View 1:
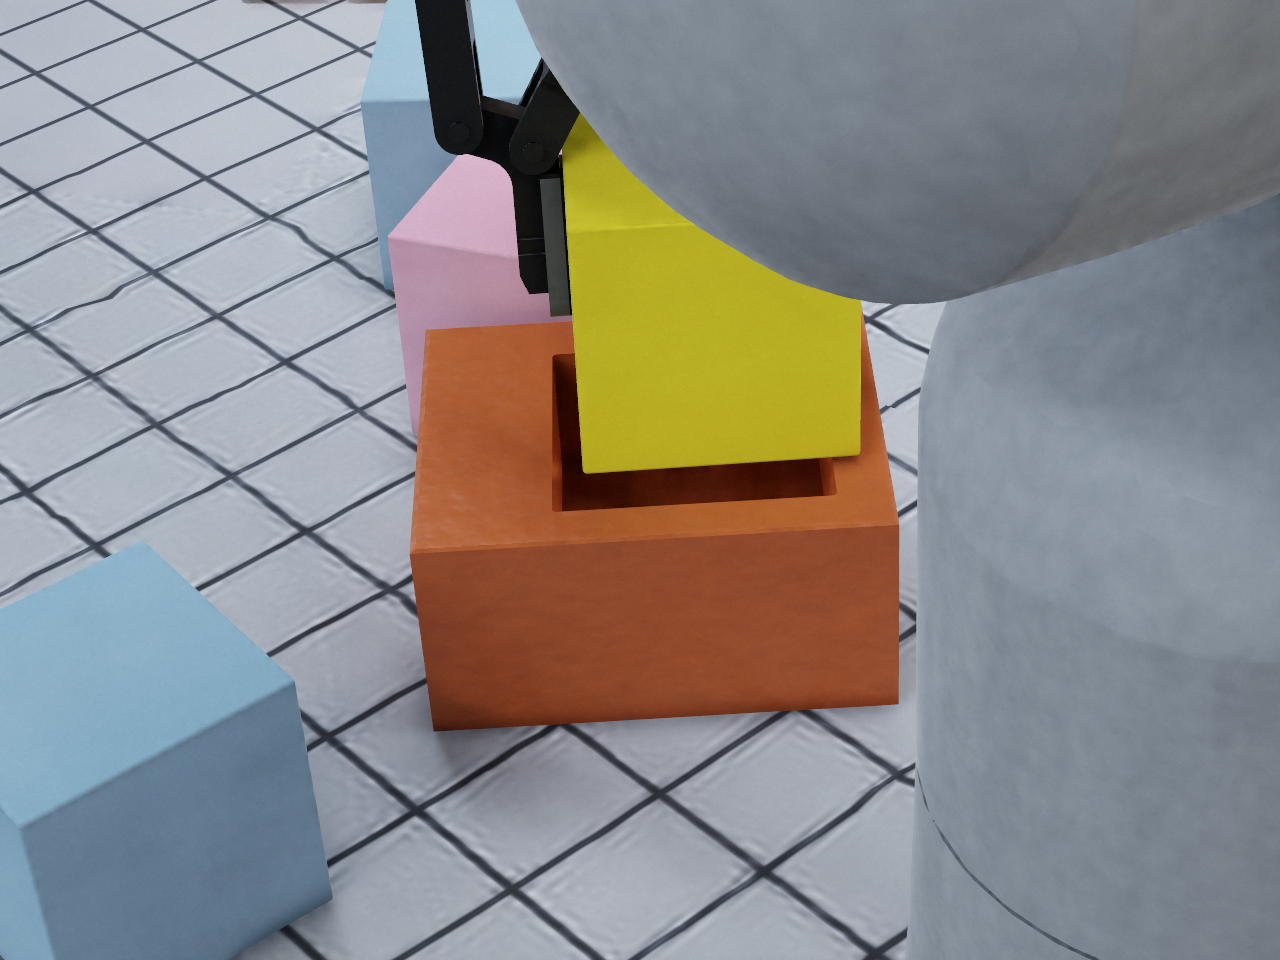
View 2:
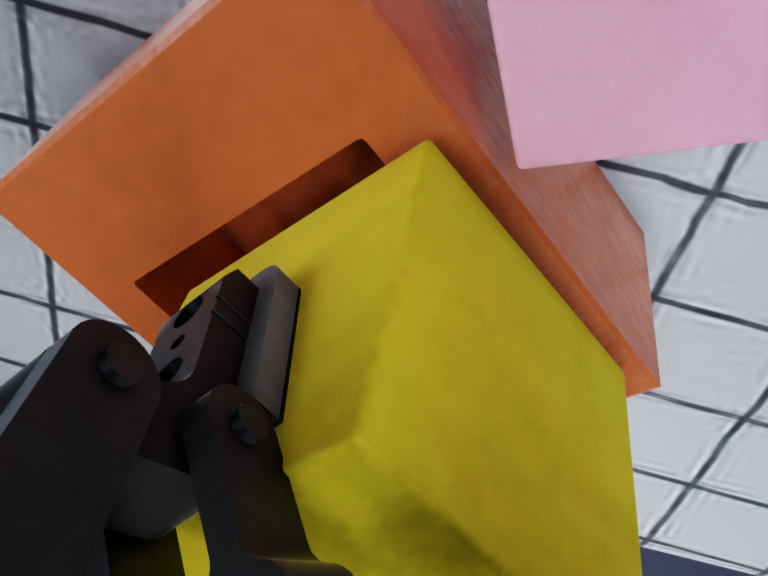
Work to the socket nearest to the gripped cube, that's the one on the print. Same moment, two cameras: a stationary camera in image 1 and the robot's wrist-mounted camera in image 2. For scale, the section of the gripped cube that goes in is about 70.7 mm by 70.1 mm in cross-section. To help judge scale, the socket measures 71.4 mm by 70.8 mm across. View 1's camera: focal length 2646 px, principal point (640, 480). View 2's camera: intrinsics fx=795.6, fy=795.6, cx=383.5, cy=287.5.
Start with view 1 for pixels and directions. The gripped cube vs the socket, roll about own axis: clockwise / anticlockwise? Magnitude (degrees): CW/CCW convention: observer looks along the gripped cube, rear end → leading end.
anticlockwise, 1°
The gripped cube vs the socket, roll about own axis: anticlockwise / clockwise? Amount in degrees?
anticlockwise, 1°
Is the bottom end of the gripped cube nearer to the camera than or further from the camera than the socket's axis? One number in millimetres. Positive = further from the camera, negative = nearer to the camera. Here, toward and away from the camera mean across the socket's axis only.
12.8
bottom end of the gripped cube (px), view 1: (712, 389)
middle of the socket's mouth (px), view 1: (689, 421)
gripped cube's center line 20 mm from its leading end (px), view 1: (709, 325)
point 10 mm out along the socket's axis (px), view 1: (687, 390)
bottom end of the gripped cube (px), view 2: (402, 330)
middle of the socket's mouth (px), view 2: (342, 327)
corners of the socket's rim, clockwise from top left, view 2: (132, 282), (362, 136), (559, 374), (328, 460)
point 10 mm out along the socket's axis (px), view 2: (332, 358)
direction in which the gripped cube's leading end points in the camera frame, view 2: [0.17, -0.64, 0.75]
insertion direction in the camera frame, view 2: [0.18, -0.64, 0.75]
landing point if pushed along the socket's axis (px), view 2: (403, 327)
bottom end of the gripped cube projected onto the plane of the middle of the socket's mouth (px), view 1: (712, 392)
